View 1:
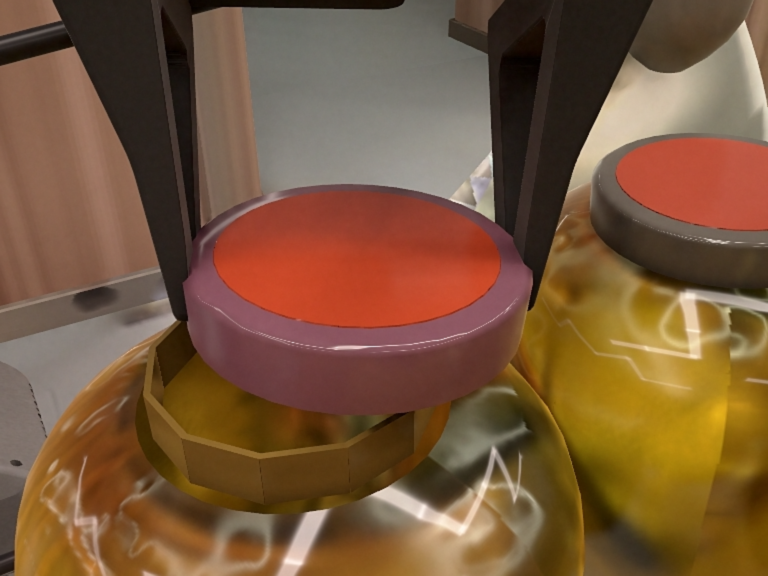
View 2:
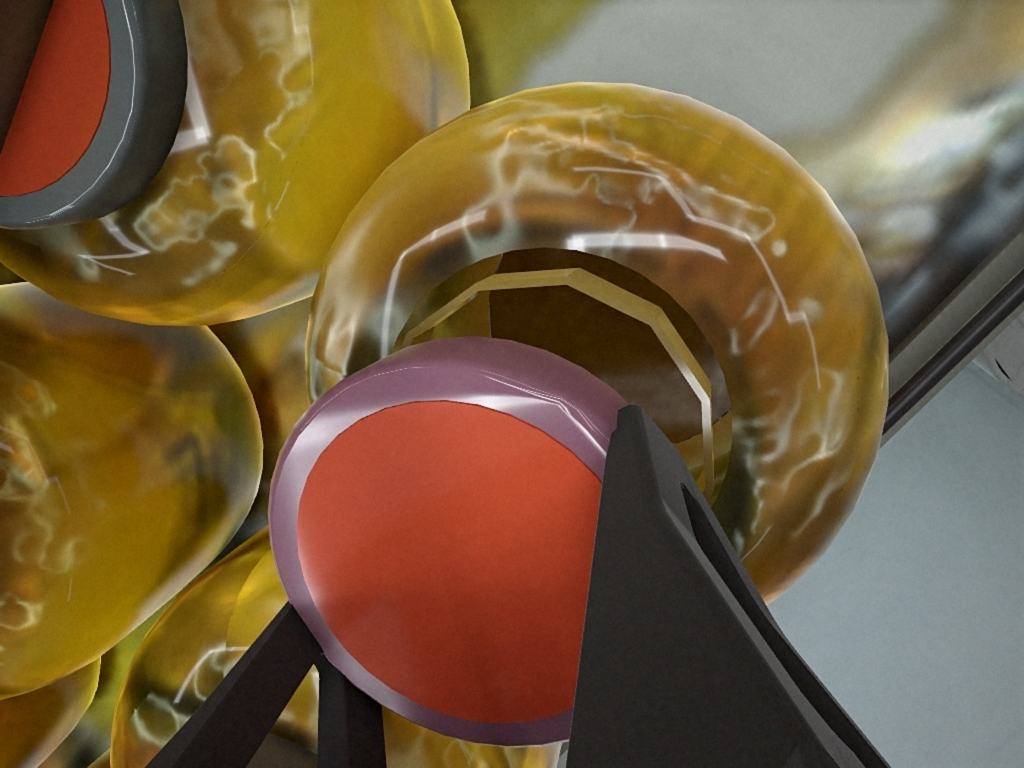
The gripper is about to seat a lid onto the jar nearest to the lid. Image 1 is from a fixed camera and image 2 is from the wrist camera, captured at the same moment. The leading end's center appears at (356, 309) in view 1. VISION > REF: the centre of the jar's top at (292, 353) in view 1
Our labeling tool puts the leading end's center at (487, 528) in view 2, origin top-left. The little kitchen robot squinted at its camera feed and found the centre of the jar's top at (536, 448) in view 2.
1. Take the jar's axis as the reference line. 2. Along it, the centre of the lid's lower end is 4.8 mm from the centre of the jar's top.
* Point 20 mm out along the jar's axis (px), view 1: (285, 273)
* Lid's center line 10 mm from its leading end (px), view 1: (357, 269)
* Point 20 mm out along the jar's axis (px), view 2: (508, 491)
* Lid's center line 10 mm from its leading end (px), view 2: (469, 556)
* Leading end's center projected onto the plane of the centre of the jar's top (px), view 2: (495, 517)
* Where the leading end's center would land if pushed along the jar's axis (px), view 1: (357, 327)
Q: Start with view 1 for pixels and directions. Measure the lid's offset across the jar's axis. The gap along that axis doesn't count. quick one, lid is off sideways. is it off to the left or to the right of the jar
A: to the right
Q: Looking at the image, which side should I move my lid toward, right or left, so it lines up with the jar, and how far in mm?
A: Left, 14.3 mm
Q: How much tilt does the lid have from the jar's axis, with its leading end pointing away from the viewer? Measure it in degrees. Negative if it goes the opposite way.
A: -2
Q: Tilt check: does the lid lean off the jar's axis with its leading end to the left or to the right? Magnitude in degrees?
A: 3 deg left
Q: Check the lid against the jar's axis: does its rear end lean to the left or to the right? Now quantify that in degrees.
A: 3 deg right
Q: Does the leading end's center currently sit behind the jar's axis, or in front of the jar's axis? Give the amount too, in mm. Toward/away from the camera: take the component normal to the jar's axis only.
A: 8.0 mm behind
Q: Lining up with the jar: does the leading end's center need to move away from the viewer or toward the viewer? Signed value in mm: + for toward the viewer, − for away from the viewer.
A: 8.0
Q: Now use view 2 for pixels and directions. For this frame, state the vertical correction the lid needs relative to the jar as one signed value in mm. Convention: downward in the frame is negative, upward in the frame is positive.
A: +14.4 mm
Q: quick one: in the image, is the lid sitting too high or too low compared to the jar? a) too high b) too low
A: b
